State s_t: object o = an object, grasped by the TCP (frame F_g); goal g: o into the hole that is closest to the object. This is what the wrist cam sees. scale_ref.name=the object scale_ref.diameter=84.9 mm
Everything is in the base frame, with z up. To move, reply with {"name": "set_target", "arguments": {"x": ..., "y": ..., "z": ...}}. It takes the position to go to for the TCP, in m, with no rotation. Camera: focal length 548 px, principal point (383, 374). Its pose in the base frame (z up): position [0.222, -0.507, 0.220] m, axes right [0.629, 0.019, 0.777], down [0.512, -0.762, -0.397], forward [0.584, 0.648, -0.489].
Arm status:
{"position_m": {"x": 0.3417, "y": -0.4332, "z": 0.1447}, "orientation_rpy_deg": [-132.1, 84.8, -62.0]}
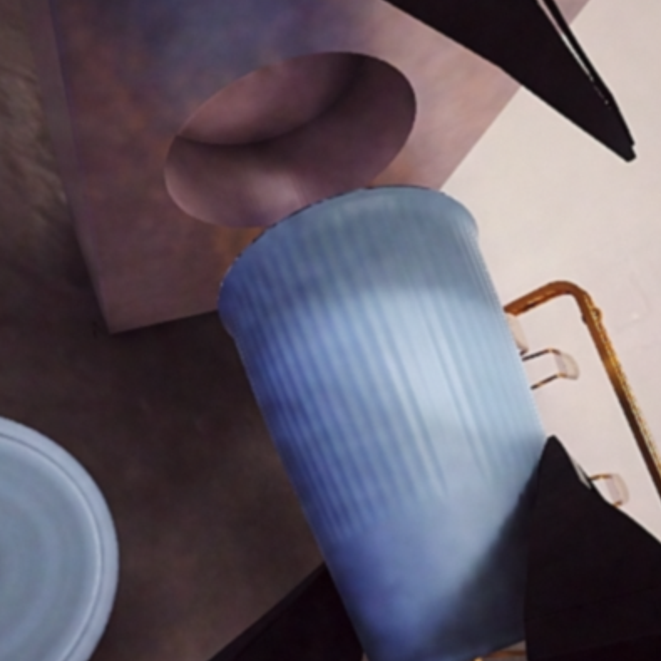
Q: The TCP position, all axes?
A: {"x": 0.3417, "y": -0.4332, "z": 0.1447}
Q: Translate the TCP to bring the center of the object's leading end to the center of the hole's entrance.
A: {"name": "set_target", "arguments": {"x": 0.3116, "y": -0.3960, "z": 0.1439}}
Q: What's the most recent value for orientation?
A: [-132.1, 84.8, -62.0]
